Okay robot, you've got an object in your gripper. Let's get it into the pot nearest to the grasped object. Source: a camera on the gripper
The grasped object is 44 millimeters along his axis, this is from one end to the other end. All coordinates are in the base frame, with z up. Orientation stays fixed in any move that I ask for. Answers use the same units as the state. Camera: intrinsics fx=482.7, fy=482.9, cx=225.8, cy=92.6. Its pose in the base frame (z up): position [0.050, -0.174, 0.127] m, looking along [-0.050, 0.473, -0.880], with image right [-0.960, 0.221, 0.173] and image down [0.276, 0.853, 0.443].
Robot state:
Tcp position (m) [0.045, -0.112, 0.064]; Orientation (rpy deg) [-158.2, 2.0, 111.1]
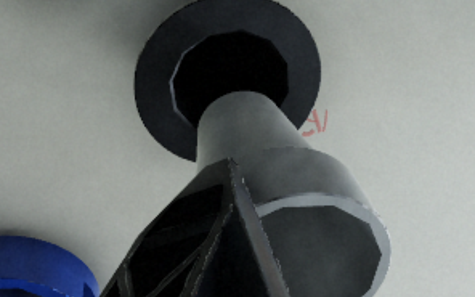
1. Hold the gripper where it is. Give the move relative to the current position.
[0.000, 0.000, 0.000]
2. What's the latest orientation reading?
[-158.2, 2.0, 111.1]
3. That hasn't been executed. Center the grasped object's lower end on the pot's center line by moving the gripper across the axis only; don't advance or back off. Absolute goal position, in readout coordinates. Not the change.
[0.044, -0.115, 0.064]
